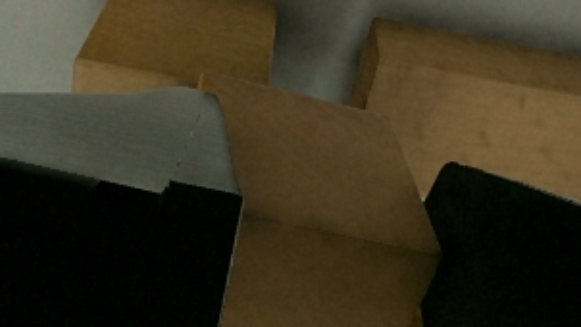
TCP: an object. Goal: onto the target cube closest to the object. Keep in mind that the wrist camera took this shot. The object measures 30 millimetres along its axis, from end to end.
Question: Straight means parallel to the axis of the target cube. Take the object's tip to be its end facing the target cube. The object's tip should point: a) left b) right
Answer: b
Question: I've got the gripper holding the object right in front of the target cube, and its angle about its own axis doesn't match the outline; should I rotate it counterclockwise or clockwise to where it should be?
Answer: Rotate it 6° counterclockwise.
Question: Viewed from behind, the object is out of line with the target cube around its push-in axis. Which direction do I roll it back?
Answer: Counterclockwise
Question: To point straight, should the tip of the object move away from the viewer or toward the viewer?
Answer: toward
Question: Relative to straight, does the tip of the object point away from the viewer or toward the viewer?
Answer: away
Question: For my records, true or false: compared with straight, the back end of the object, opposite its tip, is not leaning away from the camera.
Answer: True
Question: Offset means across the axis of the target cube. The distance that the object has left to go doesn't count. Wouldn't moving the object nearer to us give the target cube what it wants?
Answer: No
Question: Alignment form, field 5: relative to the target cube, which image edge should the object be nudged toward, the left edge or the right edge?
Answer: Left edge
